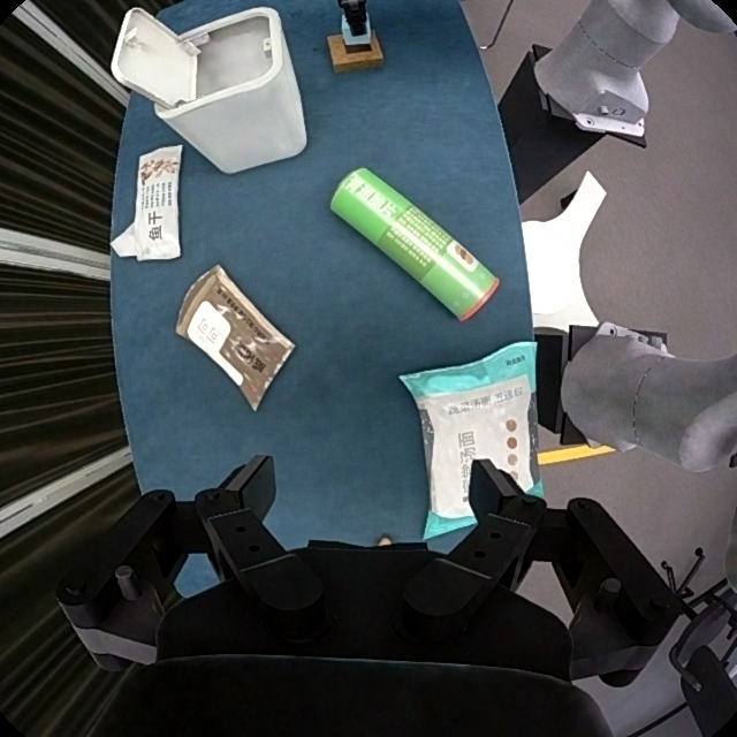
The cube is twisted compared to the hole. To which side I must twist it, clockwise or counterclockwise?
Counterclockwise

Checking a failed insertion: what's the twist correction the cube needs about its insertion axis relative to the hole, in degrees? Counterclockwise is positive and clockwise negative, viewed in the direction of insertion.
11°

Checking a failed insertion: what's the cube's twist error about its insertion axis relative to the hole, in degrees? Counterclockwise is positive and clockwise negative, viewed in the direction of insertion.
-11°
